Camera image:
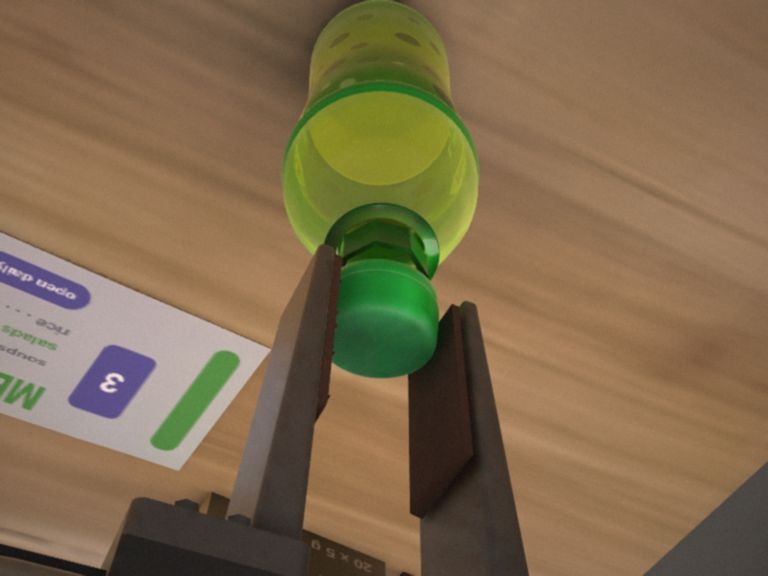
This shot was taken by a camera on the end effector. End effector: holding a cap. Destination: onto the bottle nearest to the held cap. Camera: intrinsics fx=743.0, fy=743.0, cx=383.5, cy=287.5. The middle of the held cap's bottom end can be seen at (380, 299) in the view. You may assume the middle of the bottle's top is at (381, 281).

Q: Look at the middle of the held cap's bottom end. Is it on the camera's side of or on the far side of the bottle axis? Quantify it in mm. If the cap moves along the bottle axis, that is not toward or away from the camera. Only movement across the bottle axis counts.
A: far side, 1.9 mm
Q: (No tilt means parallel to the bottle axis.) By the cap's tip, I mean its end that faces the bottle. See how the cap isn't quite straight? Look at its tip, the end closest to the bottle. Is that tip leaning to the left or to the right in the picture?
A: Right
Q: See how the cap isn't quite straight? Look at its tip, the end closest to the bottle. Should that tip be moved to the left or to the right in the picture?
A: Left
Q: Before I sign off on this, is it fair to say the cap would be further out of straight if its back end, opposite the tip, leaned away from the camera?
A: Yes
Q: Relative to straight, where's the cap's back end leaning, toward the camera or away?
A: It's leaning away from the camera.
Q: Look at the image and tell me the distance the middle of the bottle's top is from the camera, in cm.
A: 19.4 cm
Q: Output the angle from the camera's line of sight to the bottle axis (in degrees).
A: 32°
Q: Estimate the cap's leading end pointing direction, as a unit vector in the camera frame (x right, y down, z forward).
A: [0.07, -0.72, 0.69]
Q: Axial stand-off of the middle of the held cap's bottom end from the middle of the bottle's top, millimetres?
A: 5.3 mm
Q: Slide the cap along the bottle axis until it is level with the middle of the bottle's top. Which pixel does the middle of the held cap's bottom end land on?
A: (380, 288)
